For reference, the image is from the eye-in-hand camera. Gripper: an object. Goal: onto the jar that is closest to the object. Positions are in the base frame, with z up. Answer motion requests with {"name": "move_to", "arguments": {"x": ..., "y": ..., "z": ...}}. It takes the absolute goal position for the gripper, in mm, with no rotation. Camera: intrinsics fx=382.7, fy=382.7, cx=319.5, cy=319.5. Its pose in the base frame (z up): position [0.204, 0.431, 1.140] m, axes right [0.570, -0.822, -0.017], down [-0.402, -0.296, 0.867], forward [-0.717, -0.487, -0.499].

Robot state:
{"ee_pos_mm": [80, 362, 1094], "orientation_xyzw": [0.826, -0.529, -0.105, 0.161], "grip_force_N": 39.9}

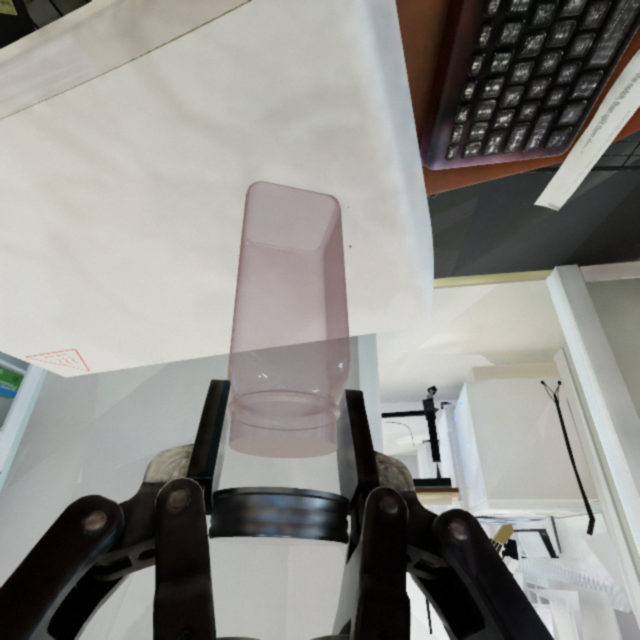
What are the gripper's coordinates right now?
[80, 362, 1094]
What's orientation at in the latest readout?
[0.826, -0.529, -0.105, 0.161]
